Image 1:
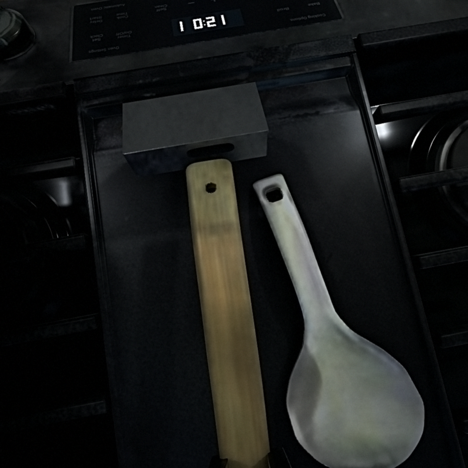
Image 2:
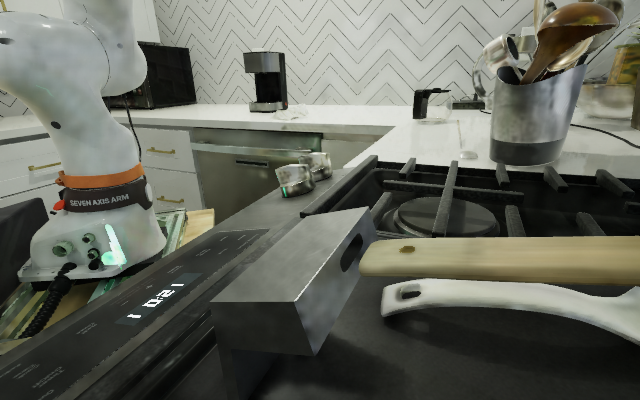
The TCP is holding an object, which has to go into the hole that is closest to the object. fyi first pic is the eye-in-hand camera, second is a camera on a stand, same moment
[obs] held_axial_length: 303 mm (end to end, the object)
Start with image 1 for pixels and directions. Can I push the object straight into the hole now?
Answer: Not yet. Swing the object's tail end 3.7° toward the camera, pivoting on its leading end. Shift the object 2.5 mm right and 2.4 mm toward the camera. Then push it straight in.
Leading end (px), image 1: (208, 163)
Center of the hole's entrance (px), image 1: (210, 150)
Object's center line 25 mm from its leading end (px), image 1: (213, 201)
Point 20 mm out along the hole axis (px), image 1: (215, 178)
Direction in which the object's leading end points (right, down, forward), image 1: [-0.15, -0.92, 0.35]
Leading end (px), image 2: (366, 257)
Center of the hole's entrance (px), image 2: (352, 251)
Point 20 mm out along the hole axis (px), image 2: (396, 247)
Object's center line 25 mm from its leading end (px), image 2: (426, 256)
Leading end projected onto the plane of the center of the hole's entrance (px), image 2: (351, 258)
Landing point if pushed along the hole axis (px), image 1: (206, 153)
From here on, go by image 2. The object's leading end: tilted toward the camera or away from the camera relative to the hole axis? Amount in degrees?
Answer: Toward, 0.9°
